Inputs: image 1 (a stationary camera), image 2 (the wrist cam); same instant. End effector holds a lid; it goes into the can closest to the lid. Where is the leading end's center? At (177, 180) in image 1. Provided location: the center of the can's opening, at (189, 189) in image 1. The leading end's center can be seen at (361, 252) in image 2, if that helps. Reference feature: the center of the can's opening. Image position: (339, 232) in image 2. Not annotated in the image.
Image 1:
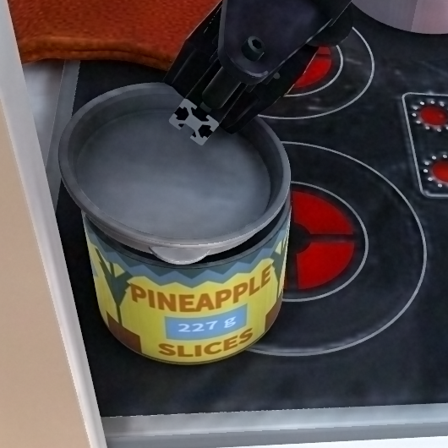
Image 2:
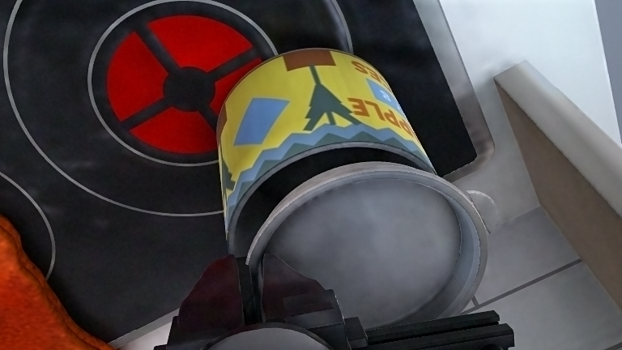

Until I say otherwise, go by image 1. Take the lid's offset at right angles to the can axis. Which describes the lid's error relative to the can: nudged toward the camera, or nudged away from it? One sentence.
It's nudged toward the camera.
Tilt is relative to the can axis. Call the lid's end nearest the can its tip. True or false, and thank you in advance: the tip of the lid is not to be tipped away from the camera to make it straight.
True
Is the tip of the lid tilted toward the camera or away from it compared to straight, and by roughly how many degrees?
Away from the camera, 2°
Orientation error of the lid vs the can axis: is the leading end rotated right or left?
Left
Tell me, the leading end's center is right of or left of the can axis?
Left
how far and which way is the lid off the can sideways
3.5 mm left
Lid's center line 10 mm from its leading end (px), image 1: (180, 157)
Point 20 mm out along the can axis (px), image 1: (187, 141)
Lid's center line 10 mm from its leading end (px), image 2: (369, 276)
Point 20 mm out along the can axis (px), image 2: (356, 286)
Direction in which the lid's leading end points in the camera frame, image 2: [-0.14, -0.52, 0.84]
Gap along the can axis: 7.2 mm
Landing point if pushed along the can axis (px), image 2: (355, 234)
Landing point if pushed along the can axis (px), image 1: (177, 197)
